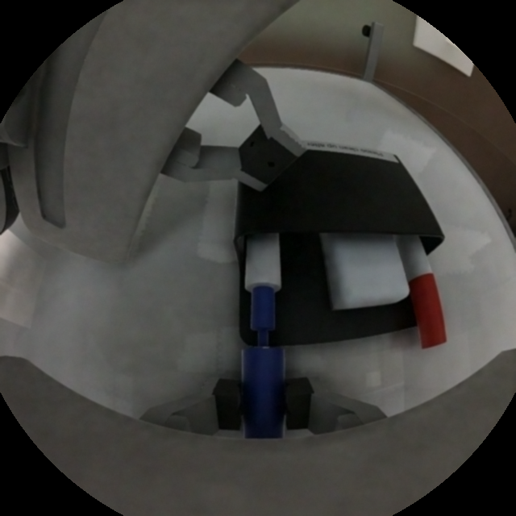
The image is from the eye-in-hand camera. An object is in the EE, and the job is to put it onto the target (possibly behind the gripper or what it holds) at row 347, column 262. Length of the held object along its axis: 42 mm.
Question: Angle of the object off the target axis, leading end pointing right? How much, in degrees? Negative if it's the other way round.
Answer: 0
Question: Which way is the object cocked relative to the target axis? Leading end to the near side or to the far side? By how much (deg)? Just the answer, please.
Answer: 5 deg to the far side
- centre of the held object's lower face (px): (263, 350)
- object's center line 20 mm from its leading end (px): (263, 393)
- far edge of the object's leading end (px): (263, 352)
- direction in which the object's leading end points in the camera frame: [0.00, -0.84, 0.54]
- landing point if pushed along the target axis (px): (263, 346)
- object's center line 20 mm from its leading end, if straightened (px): (263, 393)
